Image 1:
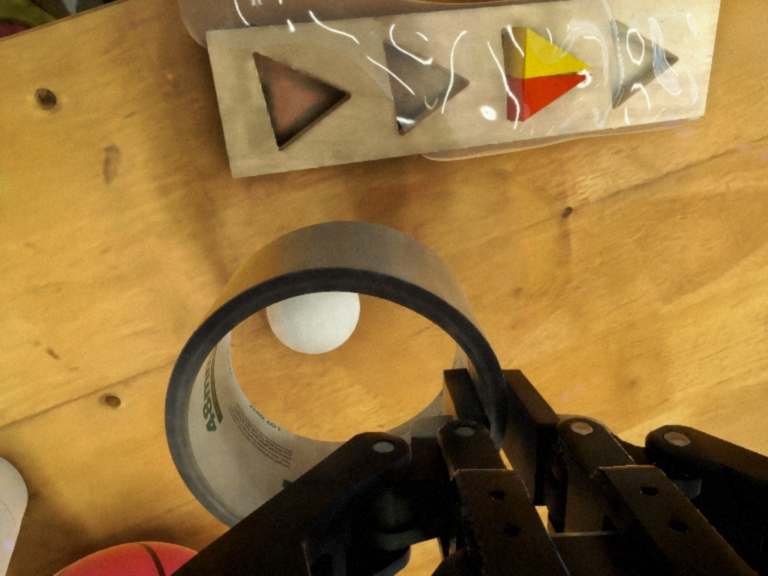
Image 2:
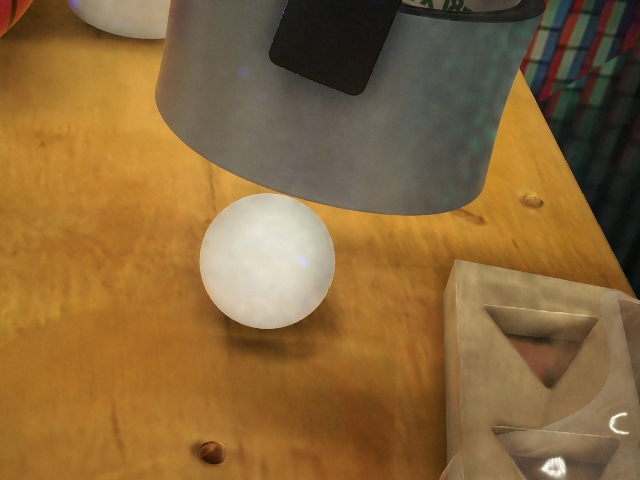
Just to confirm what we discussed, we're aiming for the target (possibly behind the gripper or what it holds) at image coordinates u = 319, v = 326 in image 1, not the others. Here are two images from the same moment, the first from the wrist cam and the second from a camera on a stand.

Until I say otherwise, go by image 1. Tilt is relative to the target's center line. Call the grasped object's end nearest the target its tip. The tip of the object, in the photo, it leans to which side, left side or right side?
right

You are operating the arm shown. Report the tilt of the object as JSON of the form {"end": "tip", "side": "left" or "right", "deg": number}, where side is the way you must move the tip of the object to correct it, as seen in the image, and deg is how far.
{"end": "tip", "side": "left", "deg": 11}

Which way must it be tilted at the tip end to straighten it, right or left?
left

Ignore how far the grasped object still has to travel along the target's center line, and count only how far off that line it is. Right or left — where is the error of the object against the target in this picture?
Right

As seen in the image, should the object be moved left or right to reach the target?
Left

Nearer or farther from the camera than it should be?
nearer

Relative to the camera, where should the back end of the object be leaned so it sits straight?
Away from the camera

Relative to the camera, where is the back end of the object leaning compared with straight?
Toward the camera

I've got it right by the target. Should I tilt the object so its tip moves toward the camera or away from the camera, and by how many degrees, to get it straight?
Tip toward the camera, 5°
